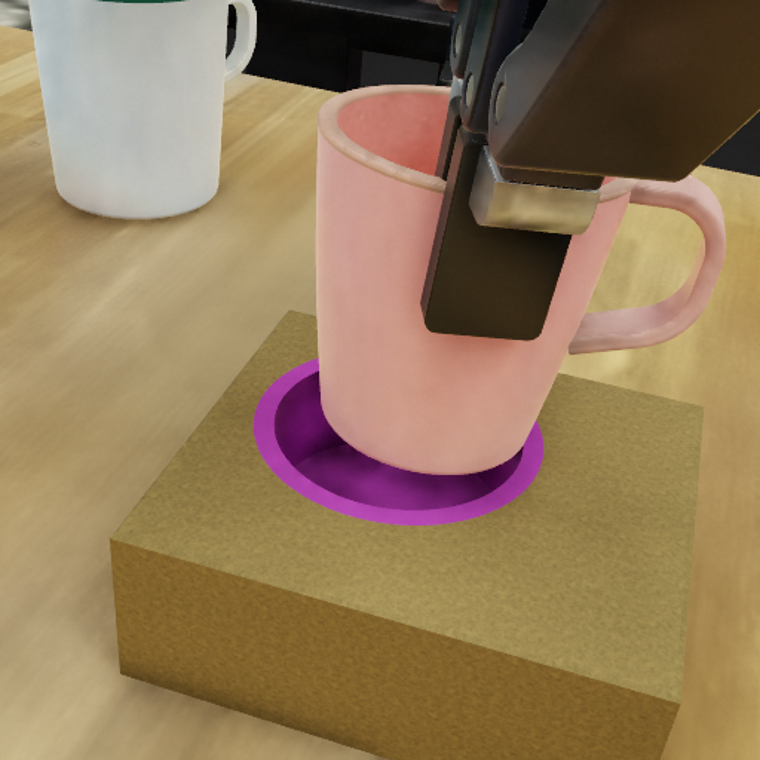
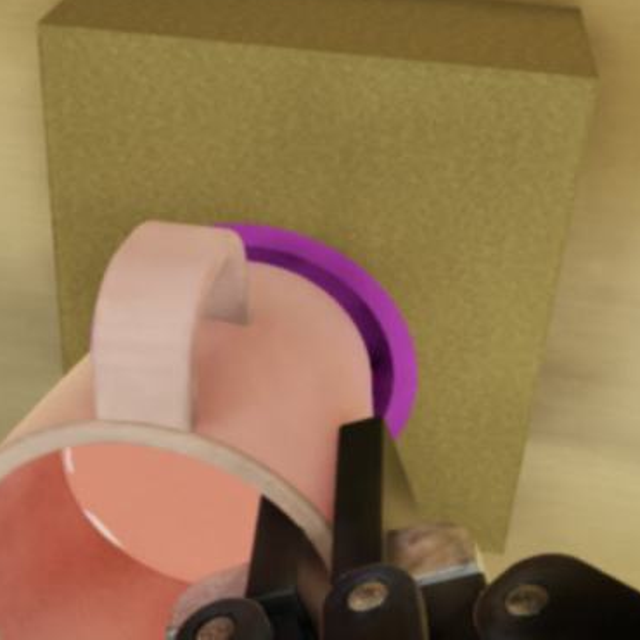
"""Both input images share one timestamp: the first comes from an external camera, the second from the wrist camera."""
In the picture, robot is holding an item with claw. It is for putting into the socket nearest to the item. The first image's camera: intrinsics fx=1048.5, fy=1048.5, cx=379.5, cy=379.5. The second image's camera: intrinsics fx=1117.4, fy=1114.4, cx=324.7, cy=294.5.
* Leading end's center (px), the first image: (423, 416)
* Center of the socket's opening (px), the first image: (399, 427)
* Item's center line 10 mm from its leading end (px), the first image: (431, 378)
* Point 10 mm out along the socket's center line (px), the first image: (403, 391)
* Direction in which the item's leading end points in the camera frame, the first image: [-0.14, 0.85, 0.51]
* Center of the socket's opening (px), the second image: (251, 369)
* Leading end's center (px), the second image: (253, 363)
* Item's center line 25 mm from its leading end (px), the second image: (221, 438)
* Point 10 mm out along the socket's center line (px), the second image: (243, 399)
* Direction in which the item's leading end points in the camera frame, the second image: [0.17, -0.47, 0.86]
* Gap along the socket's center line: 5.6 mm
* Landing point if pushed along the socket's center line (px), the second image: (257, 348)
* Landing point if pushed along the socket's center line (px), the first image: (420, 435)

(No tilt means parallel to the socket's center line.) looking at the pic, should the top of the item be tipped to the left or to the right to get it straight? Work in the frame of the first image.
left

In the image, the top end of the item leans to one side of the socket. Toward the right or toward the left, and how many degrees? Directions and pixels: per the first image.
Toward the right, 3°

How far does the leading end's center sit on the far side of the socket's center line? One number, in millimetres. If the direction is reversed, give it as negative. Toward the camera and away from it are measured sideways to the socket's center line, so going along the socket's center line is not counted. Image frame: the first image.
-2.2

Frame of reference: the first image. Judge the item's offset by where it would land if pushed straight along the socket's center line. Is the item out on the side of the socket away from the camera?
No

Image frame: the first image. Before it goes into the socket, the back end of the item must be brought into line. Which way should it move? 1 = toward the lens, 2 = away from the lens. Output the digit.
1

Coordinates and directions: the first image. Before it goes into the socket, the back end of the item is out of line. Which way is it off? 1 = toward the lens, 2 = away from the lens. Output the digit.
2

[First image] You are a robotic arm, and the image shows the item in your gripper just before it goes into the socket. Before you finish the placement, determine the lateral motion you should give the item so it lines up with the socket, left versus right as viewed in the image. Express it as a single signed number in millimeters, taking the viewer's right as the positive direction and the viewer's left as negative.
-5.2 mm

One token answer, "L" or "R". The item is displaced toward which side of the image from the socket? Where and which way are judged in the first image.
R
